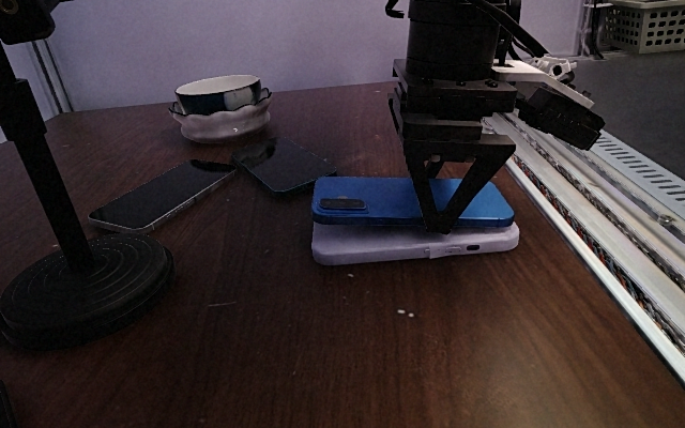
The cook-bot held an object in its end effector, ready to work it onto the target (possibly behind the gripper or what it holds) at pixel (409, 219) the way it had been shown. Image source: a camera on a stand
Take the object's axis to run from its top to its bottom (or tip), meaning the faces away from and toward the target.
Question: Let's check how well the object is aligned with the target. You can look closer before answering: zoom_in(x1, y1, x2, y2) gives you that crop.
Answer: zoom_in(260, 30, 600, 370)
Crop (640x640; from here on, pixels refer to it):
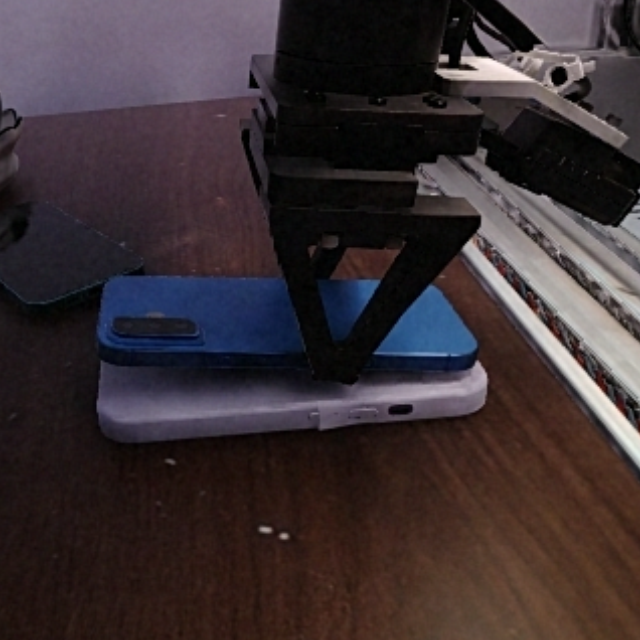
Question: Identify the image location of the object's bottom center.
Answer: (278, 328)
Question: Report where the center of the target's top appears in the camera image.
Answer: (281, 356)
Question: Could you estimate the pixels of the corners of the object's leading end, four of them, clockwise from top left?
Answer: (105, 290), (431, 295), (484, 373), (93, 367)
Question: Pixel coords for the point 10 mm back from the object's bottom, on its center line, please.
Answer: (280, 306)
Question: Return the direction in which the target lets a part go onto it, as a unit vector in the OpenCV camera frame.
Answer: [0.09, 0.88, 0.47]
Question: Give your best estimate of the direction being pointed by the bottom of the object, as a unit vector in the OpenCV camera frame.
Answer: [-0.01, 0.89, 0.46]
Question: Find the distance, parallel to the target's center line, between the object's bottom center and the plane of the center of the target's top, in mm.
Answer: 10.3 mm
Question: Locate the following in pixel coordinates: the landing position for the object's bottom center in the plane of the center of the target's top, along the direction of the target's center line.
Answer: (278, 350)
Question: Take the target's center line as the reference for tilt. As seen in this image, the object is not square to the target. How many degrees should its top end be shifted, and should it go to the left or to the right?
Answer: 6 degrees, to the left
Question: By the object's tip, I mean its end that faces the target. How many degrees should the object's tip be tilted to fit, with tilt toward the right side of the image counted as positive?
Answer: 6°
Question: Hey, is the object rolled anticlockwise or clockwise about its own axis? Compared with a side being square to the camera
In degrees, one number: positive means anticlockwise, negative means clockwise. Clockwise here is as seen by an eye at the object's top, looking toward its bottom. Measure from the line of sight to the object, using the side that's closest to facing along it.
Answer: 9
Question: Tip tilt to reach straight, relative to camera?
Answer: 2° away from the camera.
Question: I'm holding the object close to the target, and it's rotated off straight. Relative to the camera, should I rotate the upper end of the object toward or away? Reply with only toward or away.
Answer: toward
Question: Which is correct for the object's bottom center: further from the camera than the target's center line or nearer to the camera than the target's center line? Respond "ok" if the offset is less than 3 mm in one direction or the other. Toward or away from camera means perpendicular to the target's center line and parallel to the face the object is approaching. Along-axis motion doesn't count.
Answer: further
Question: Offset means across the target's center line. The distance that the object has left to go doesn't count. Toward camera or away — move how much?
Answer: 5.1 mm toward the camera.
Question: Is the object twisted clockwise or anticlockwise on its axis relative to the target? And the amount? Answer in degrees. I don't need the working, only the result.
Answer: clockwise, 1°
